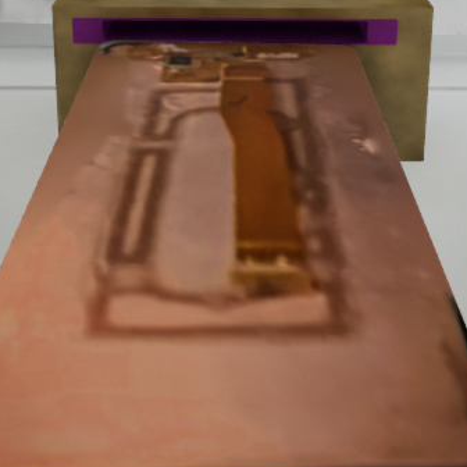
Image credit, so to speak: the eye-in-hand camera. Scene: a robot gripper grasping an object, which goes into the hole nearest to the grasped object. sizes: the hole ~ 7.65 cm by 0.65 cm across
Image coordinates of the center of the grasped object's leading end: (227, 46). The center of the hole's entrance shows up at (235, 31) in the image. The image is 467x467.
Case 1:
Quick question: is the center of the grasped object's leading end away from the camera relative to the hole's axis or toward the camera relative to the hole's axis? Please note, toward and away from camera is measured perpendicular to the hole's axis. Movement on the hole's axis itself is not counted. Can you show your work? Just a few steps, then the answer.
Leading end at (227, 46), hole at (235, 31)
Gap along the axis ≈ 0.9 mm
Pushed straight in, it lands at (227, 45)
Its miss has a component of 14.4 px away from the camera
Scale that way ≈ 3.26 px/mm
Offset = 14.4 / 3.26 = 4.4 mm
Final answer: Away

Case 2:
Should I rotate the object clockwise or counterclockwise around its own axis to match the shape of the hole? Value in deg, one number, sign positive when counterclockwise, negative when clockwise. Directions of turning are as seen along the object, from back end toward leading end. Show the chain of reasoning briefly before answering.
Across its leading end, its midline runs from (107, 44) to (345, 48)
Matched to the hole, that would run from (108, 46) to (346, 47)
So it's rolled about 1° clockwise
Final answer: 1

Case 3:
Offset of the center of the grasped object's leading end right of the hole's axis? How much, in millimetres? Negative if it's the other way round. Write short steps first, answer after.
Leading end at (227, 46), hole at (235, 31)
Gap along the axis ≈ 0.9 mm
Pushed straight in, it lands at (227, 45)
Its miss has a component of 7.5 px left
Scale that way ≈ 3.46 px/mm
Offset = 7.5 / 3.46 = 2.2 mm
Final answer: -2.2

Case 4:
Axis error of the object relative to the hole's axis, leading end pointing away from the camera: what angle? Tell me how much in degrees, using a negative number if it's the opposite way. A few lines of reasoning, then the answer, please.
Leading end at (227, 46)
50 mm back along its center line: (226, 126)
If it were straight, that would be at (224, 125)
The difference has a component of 1.1 px away from the camera
At about 4.01 px/mm, that's 1.1 / 4.01 = 0.3 mm
Its back end leans asin(0.3 / 50) = 0° that way
Final answer: 0

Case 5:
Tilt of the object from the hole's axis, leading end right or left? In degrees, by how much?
0°

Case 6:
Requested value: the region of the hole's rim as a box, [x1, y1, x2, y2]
[102, 20, 368, 42]

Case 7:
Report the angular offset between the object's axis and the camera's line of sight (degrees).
21°

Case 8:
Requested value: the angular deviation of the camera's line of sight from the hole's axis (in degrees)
20°

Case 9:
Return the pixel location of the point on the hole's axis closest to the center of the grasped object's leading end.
(235, 32)
